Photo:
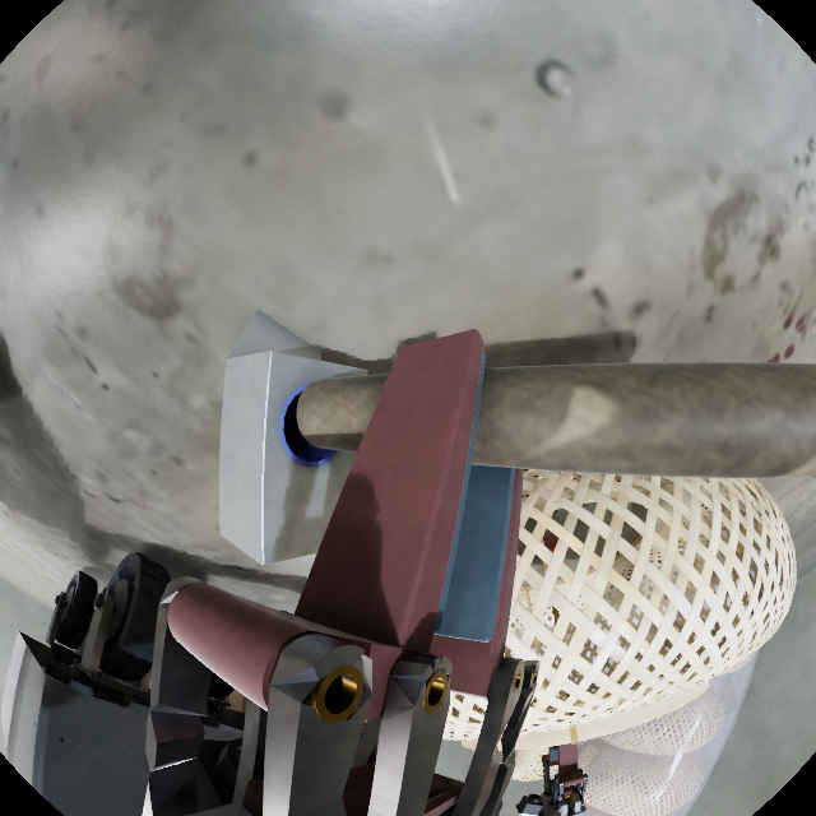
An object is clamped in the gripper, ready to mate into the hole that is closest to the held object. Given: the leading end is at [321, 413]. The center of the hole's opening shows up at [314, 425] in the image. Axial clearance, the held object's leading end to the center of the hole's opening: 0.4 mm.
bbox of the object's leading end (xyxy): [294, 380, 345, 446]
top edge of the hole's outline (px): [317, 387]
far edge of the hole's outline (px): [342, 427]
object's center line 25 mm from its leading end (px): [373, 414]
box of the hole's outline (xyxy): [283, 387, 342, 462]
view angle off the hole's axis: 38 degrees
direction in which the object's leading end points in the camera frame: [-0.78, -0.01, 0.62]
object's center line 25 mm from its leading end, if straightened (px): [373, 416]
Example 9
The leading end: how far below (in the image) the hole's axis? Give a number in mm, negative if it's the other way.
-4.3
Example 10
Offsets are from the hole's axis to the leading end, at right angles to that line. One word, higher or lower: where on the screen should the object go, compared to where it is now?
lower
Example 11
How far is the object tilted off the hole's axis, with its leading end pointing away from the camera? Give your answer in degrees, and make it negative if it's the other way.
0
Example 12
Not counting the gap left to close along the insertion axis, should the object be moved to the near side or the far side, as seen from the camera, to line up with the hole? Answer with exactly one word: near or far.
near
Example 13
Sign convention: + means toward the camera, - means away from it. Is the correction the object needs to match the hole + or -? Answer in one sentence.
The correction is +.
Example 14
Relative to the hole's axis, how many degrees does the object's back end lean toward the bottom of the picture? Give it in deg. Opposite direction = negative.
-1
